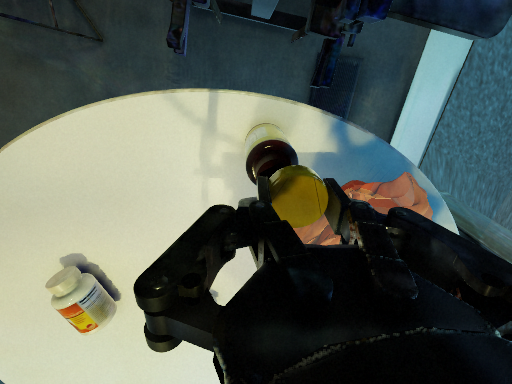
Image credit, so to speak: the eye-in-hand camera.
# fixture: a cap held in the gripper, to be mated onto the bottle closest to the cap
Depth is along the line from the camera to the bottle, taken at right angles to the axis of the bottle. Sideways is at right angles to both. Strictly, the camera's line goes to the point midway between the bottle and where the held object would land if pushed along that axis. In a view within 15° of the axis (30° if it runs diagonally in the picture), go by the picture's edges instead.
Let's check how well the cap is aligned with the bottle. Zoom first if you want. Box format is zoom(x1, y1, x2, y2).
zoom(230, 120, 360, 250)
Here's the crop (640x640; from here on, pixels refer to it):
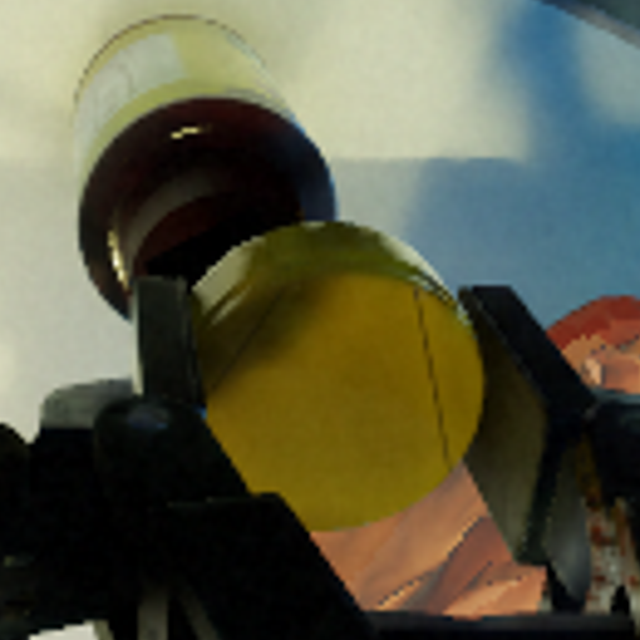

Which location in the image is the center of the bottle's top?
(226, 284)

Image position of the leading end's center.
(313, 353)

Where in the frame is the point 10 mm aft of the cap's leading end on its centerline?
(326, 389)

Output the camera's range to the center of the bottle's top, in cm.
20.5 cm

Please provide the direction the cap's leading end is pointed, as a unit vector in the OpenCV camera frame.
[-0.04, -0.47, 0.88]

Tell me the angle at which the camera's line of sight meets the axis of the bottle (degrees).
25

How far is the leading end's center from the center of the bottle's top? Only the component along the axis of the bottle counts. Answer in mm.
36.4 mm

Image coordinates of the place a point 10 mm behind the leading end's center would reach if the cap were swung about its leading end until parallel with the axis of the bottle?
(327, 387)

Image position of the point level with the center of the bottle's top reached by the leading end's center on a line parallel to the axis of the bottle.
(272, 255)

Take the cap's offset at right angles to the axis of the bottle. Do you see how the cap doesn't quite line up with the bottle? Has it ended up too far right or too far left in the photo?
It's ended up too far right.

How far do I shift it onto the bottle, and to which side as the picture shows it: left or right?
8.9 mm to the left

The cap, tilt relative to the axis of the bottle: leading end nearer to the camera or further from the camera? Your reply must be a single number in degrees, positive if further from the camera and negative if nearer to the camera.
-1

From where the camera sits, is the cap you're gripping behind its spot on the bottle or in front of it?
In front

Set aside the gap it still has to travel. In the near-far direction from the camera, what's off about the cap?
It's too near the camera.

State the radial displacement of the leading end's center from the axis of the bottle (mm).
9.2
